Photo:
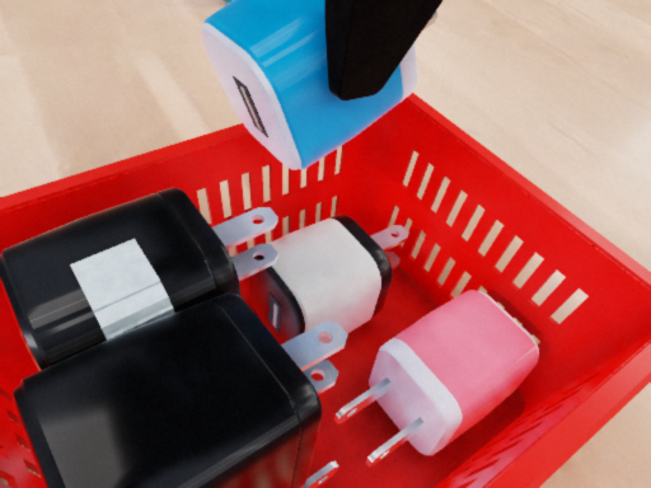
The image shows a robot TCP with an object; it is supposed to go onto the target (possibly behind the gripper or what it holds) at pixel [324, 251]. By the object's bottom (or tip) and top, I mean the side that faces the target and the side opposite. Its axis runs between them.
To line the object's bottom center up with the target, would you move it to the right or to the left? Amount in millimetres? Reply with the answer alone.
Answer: 4.1 mm right

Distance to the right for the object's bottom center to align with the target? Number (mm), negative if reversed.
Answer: 4.1

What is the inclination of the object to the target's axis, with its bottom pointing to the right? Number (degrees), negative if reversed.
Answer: 17

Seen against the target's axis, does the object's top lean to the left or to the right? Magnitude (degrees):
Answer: 17° left

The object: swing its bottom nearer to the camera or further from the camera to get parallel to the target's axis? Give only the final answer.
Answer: Nearer

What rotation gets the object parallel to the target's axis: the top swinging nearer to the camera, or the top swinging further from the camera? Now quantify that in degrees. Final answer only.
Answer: 7° further

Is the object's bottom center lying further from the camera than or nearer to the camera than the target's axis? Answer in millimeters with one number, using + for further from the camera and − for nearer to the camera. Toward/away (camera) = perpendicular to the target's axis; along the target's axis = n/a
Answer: 10.2

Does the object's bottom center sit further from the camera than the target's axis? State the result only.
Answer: Yes

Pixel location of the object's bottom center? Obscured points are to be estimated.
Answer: (327, 117)

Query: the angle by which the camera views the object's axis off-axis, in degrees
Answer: 51

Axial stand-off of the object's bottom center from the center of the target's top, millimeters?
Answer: 35.9 mm

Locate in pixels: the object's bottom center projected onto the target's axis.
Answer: (341, 146)

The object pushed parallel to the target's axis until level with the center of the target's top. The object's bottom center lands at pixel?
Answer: (313, 222)
